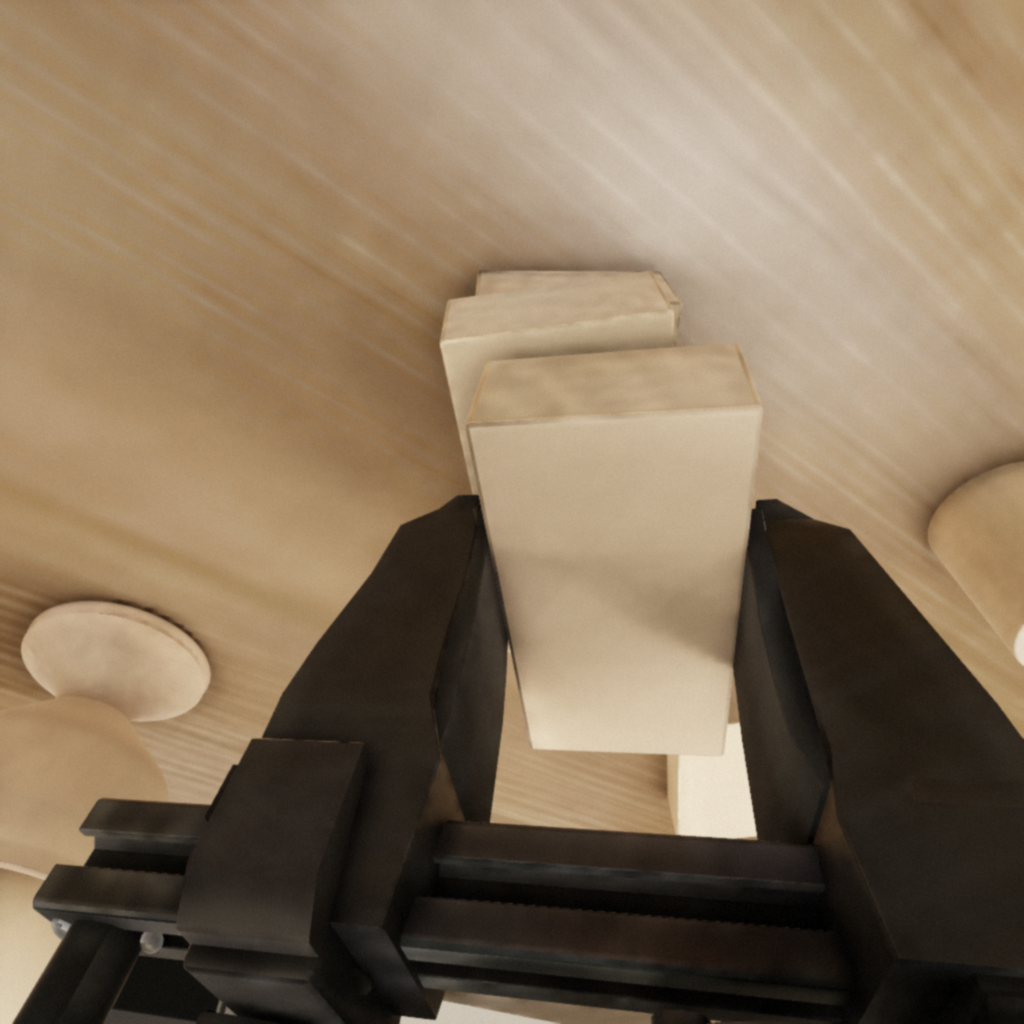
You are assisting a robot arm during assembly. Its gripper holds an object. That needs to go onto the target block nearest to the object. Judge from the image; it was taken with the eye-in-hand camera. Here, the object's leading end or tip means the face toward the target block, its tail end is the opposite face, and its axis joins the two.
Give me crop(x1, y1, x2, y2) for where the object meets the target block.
crop(230, 160, 860, 790)
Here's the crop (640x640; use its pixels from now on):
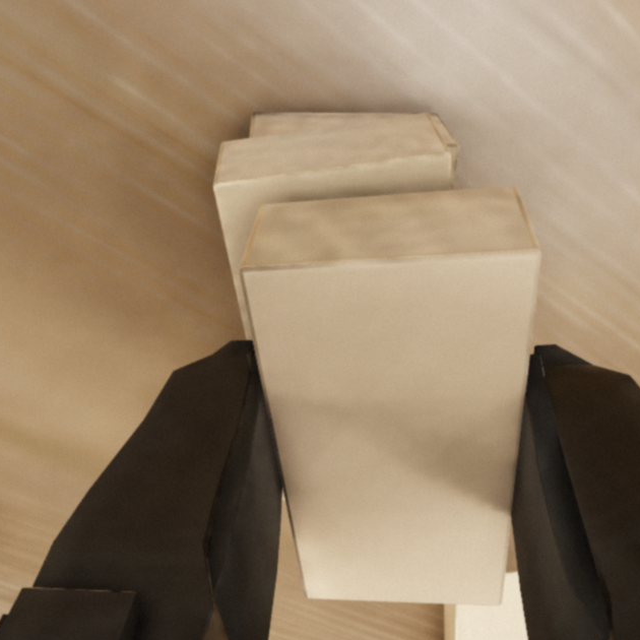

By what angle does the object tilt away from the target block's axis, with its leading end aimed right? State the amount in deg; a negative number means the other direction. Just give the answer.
8

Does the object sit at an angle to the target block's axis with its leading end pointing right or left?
Right

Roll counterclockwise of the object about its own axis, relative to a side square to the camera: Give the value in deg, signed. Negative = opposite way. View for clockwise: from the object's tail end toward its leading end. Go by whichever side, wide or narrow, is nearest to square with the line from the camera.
2

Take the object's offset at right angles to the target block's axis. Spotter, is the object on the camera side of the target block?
No

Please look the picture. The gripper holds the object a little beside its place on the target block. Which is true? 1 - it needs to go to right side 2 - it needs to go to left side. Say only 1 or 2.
2

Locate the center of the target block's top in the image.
(350, 361)

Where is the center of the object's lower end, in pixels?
(393, 390)

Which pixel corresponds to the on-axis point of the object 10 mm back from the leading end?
(393, 440)

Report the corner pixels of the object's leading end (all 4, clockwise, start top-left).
(258, 203), (518, 183), (491, 525), (313, 523)

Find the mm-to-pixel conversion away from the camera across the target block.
5.2

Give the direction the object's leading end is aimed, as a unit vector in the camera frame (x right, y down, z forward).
[0.12, -0.61, 0.78]

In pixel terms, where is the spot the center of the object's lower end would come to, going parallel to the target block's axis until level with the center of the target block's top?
(388, 366)

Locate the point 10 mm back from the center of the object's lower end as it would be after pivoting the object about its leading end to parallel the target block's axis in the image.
(404, 440)
